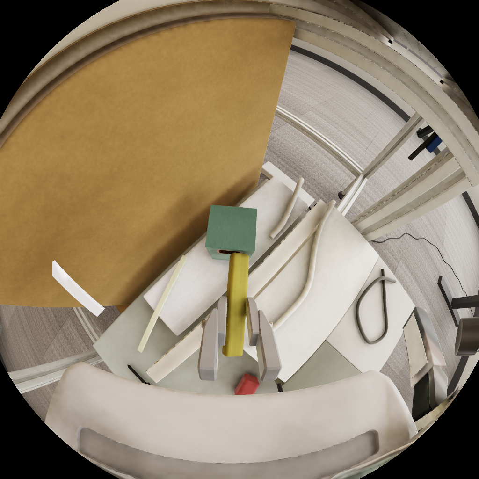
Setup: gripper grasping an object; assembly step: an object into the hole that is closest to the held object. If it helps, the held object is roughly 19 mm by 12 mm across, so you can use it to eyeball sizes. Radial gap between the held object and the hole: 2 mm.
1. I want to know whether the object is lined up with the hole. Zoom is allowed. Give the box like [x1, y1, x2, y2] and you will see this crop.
[200, 240, 300, 340]
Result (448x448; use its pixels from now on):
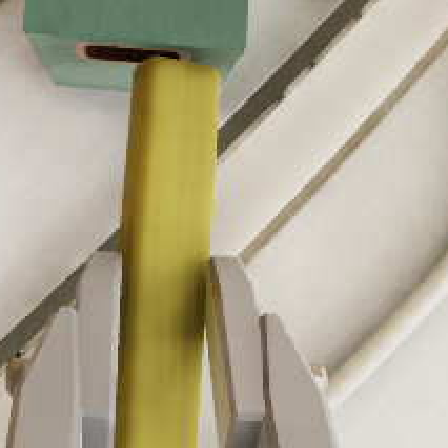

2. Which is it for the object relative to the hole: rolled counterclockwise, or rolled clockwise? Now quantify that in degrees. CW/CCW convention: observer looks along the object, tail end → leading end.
clockwise, 23°

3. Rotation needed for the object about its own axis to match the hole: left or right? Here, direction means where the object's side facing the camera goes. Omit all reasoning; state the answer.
left

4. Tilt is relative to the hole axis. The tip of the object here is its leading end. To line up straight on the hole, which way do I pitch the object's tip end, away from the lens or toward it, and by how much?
Toward the lens, 5°

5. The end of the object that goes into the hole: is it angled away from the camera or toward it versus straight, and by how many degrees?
Away from the camera, 5°

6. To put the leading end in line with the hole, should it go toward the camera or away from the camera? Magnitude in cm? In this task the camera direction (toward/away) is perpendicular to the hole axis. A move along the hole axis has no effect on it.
Hard to tell from this view: probably between 0.60 cm toward and 0.50 cm away. A closer look or another angle would help.

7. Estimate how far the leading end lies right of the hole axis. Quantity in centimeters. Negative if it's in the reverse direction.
1.08

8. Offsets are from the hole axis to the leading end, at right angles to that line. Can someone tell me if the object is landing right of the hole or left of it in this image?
It's landing right of it.

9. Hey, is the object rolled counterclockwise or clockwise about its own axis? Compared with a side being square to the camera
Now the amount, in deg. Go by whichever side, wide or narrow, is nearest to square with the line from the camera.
clockwise, 24°

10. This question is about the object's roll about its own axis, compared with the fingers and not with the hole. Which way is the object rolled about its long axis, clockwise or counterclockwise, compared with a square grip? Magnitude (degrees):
clockwise, 21°
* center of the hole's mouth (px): (132, 55)
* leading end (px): (177, 64)
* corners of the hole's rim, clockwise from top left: (81, 44), (181, 52), (178, 66), (86, 58)
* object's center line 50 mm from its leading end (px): (161, 279)
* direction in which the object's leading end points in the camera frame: [0.07, -0.93, 0.36]
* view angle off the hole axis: 78°
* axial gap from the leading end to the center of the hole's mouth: 0.20 cm
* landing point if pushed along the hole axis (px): (178, 56)
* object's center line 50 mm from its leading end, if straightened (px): (160, 279)
